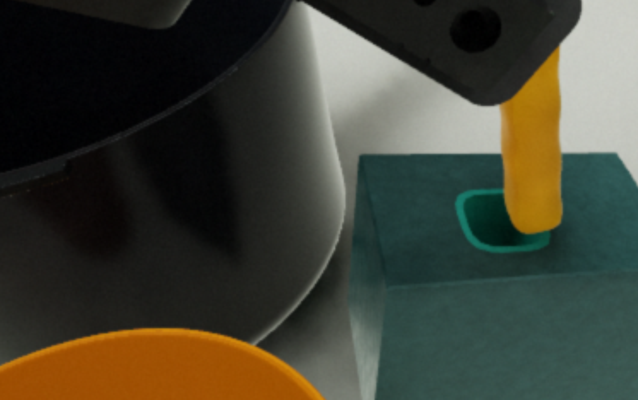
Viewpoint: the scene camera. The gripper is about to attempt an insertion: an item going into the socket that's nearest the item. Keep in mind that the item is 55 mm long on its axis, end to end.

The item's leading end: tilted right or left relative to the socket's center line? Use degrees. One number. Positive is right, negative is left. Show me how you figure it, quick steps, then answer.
Leading end at x=533, y=215
20 mm back along its center line: x=530, y=124
If it were straight, that would be at x=554, y=121
The difference has a component of 23.6 px left
At about 5.98 px/mm, that's 23.6 / 5.98 = 3.9 mm
Its back end leans asin(3.9 / 20) = 11° that way, so its leading end points right
Answer: 11

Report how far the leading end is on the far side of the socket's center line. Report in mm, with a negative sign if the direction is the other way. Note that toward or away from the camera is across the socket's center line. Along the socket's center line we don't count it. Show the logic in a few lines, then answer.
Leading end at x=533, y=215, socket at x=502, y=218
Gap along the axis ≈ 2.5 mm
Pushed straight in, it lands at x=531, y=226
Its miss has a component of 1.6 px closer to the camera
Scale that way ≈ 3.27 px/mm
Offset = 1.6 / 3.27 = 0.5 mm
Answer: -0.5

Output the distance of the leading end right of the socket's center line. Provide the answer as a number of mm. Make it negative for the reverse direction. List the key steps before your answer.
Leading end at x=533, y=215, socket at x=502, y=218
Gap along the axis ≈ 2.5 mm
Pushed straight in, it lands at x=531, y=226
Its miss has a component of 29.6 px right
Scale that way ≈ 5.47 px/mm
Offset = 29.6 / 5.47 = 5.4 mm
Answer: 5.4

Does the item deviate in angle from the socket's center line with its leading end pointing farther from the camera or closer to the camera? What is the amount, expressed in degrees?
5° farther

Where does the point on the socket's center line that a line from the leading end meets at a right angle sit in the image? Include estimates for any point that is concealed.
x=504, y=208
